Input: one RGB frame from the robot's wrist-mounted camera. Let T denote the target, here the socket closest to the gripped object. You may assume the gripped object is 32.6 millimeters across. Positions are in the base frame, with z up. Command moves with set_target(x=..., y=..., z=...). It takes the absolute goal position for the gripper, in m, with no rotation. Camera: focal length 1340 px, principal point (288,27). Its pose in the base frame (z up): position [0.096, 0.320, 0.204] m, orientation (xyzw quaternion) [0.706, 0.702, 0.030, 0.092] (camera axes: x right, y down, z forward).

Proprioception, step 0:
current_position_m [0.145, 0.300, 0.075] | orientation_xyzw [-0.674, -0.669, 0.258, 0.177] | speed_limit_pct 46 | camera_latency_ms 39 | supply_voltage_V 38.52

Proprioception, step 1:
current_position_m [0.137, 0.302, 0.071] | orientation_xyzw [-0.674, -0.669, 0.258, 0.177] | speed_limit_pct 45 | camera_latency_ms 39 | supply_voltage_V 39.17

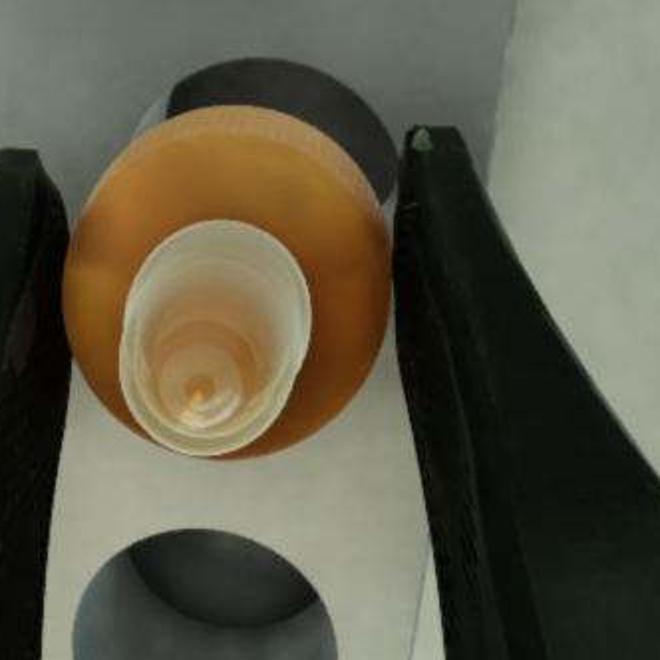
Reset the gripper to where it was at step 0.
set_target(x=0.145, y=0.300, z=0.075)
